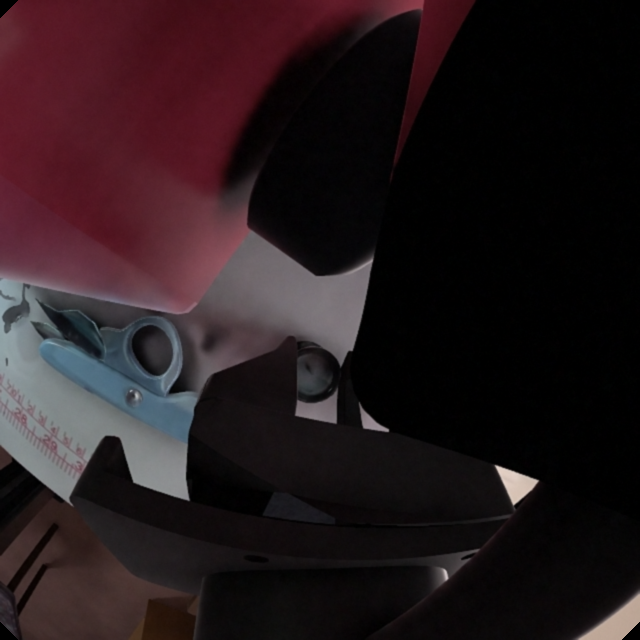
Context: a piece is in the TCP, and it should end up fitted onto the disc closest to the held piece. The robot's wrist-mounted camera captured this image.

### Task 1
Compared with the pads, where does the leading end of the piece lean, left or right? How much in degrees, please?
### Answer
Hard to tell from this view: probably between 16° left and 21° right. I'd look again from closer, or from another side.
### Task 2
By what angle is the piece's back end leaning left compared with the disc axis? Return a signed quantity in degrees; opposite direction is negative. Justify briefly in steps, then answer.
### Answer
Leading end at (312, 374)
10 mm back along its center line: (315, 379)
If it were straight, that would be at (318, 378)
The difference has a component of 2.8 px left
At about 2.21 px/mm, that's 2.8 / 2.21 = 1.3 mm
Its back end leans asin(1.3 / 10) = 7° that way, so its leading end points right
=> +7
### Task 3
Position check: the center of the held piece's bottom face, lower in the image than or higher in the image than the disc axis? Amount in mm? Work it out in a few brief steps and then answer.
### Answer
Leading end at (312, 374), disc at (305, 369)
Gap along the axis ≈ 15.6 mm
Pushed straight on, it lands at (304, 369)
Its miss has a component of 0.1 px down in the image
Scale that way ≈ 1.9 px/mm
Offset = 0.1 / 1.9 = 0.1 mm
=> 0.1 mm lower
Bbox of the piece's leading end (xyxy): [283, 346, 340, 402]
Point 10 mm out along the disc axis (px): (310, 372)
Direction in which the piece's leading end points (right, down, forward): [-0.16, -0.01, 0.99]
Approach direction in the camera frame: [-0.28, 0.01, 0.96]
